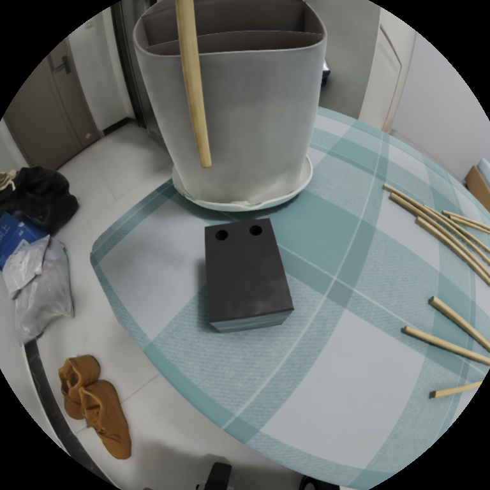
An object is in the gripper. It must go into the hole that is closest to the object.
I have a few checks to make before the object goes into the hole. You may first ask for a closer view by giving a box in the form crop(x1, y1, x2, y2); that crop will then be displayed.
crop(100, 60, 320, 280)
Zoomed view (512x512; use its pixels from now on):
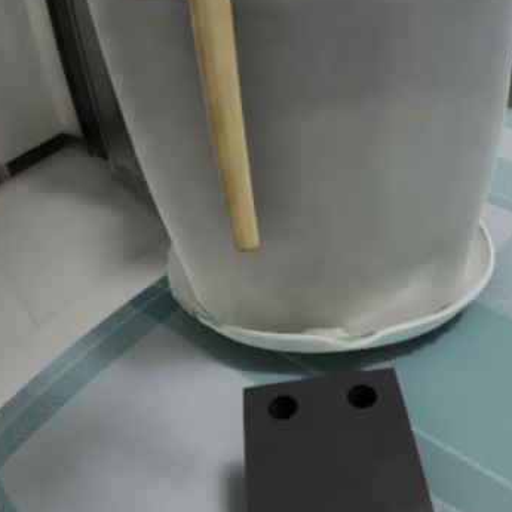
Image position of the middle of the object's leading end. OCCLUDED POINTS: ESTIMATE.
[247, 250]
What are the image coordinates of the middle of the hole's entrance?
[282, 407]
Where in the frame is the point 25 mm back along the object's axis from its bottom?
[218, 67]
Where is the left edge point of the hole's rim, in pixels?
[267, 410]
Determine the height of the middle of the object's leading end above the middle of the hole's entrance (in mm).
33.6 mm
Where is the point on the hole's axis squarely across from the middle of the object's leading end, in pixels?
[249, 256]
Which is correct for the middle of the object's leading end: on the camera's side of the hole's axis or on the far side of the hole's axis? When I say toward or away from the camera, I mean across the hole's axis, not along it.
Far side
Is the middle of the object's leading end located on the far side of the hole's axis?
Yes
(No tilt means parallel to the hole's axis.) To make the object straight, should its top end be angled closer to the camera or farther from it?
It should be angled closer to the camera.
